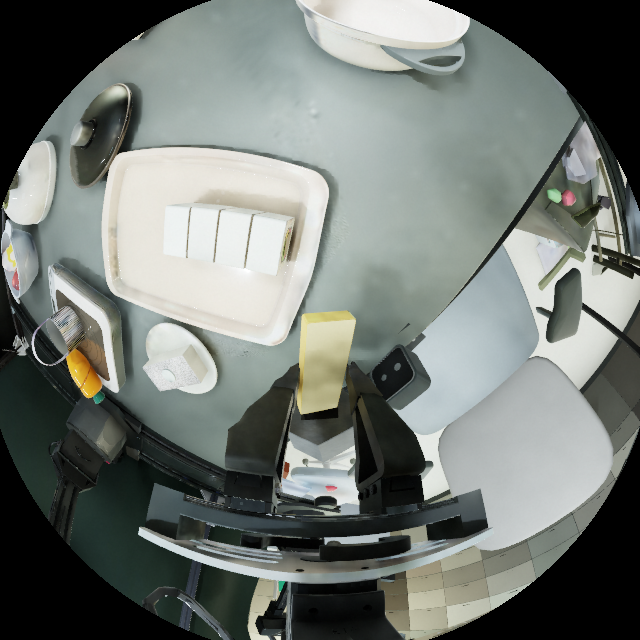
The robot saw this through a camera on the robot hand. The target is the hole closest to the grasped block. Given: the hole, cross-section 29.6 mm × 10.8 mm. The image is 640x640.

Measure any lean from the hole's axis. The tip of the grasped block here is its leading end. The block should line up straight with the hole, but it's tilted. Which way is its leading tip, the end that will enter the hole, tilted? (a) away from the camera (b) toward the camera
a
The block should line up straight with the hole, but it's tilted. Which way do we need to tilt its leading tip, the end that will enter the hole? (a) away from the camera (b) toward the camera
b
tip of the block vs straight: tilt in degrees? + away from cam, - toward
+4.8°
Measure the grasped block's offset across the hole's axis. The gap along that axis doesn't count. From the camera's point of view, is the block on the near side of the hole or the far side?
The near side.
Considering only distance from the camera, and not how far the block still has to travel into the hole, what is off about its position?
It is too close to the camera
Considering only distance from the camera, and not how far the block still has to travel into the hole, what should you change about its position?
Move it farther from the camera
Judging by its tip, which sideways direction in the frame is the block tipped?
Left
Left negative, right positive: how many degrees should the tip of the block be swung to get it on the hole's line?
13.7°
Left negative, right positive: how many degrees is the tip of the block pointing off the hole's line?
-13.7°
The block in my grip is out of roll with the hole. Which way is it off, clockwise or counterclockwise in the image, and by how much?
Counterclockwise, by 20.4°.
